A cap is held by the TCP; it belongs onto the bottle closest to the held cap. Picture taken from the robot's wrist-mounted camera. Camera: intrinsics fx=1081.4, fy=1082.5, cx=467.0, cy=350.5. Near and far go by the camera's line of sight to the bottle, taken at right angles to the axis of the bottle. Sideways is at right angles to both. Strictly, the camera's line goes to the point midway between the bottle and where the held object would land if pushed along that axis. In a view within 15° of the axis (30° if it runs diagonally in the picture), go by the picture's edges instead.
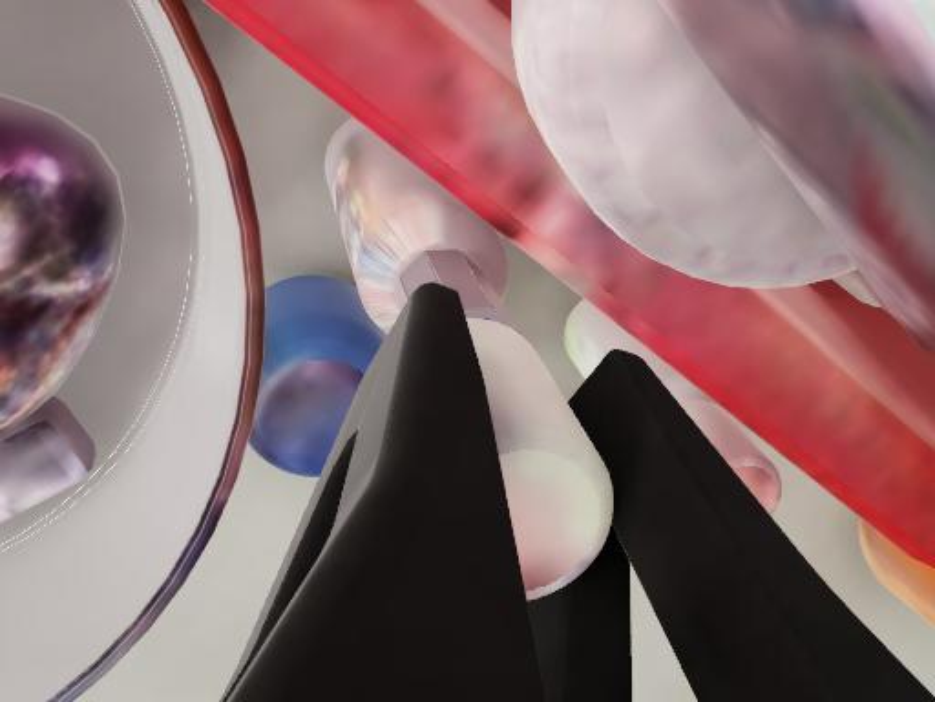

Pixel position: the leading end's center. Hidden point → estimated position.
(463, 389)
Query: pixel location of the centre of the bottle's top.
(472, 353)
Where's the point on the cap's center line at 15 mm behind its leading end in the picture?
(492, 459)
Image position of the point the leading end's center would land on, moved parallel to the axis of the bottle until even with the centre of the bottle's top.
(432, 319)
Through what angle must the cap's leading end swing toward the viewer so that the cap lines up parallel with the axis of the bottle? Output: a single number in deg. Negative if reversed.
0
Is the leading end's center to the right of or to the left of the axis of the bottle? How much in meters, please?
0.0026 m left
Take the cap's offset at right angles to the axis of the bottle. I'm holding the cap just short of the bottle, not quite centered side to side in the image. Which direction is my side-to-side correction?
Rightward.
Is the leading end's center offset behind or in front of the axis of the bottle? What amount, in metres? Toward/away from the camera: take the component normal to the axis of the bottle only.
0.0063 m in front
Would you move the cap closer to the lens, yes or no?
No
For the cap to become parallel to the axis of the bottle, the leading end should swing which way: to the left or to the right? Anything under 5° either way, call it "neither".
neither
